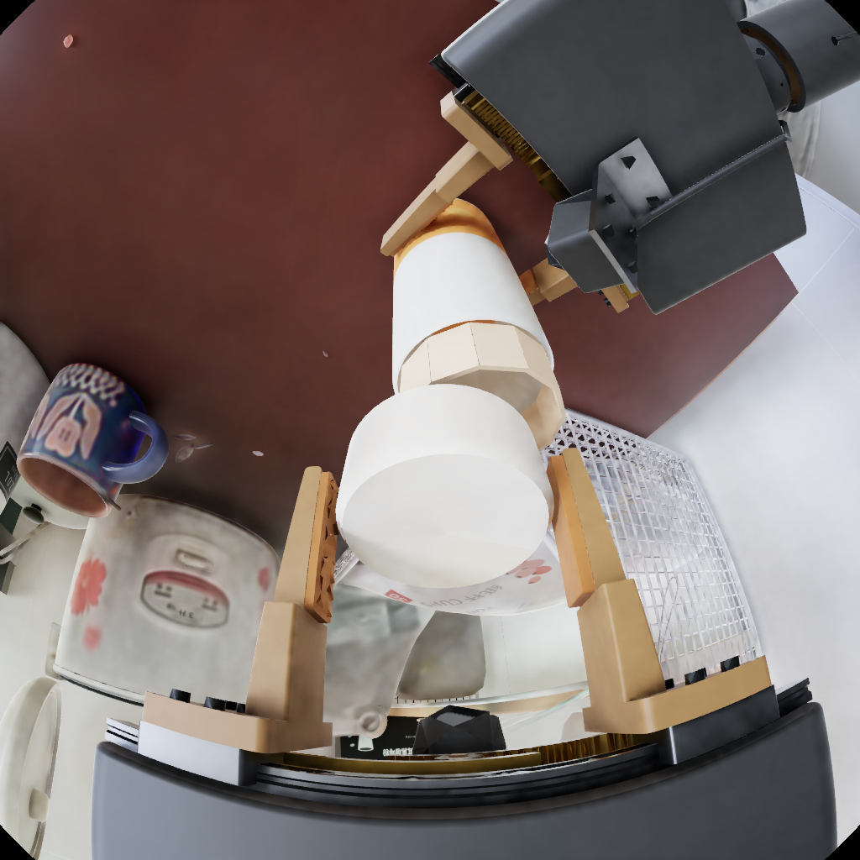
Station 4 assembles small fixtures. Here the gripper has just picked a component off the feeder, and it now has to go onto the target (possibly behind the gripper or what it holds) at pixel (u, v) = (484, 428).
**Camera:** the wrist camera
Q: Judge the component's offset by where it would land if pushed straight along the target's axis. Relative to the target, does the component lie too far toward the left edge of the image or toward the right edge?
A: It lies too far toward the left edge.
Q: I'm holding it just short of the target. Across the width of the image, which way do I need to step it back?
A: To the right.
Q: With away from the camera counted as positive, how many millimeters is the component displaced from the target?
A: 1.8 mm
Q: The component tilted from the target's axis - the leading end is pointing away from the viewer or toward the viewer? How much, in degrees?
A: 15° away
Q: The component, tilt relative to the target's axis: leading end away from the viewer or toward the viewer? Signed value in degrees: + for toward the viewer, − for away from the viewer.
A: -15
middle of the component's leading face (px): [442, 467]
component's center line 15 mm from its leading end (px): [444, 507]
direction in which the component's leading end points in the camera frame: [-0.01, -0.59, 0.81]
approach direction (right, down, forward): [-0.06, -0.77, 0.63]
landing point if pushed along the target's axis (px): [439, 438]
